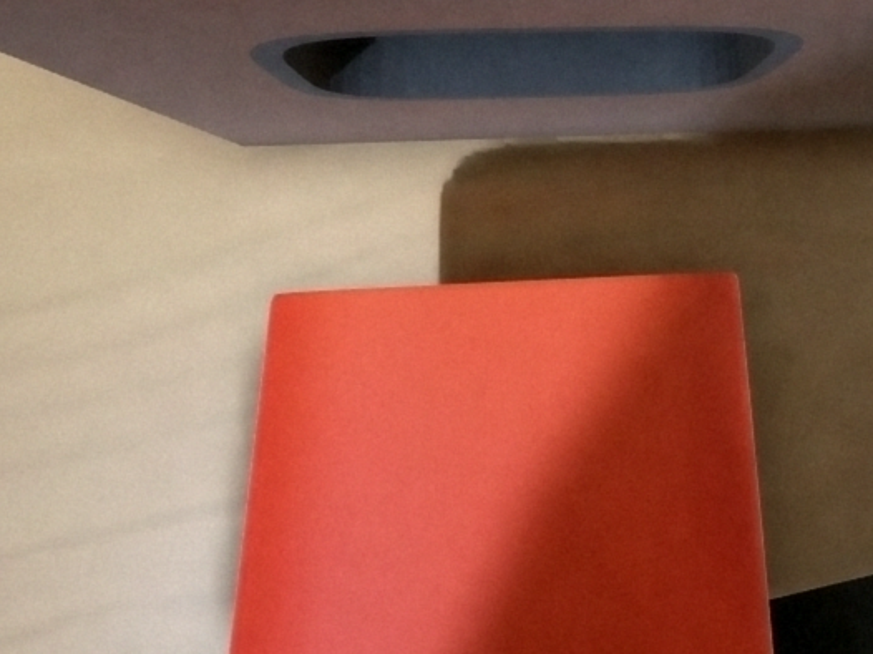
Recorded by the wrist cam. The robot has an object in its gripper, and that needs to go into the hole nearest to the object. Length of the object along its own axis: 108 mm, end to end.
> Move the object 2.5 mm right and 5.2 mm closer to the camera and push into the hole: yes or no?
No. Swing the object's rear end 5° farther from the camera, pivoting on its leading end. Then make that move, and slide it straight in.
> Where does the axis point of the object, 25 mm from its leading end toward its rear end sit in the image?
[511, 605]
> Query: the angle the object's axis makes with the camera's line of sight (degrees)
87°
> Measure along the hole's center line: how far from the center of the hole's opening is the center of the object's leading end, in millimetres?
19.3 mm
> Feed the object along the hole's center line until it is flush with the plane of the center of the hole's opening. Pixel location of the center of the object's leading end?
[510, 82]
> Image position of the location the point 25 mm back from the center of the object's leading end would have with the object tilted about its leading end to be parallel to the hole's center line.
[516, 594]
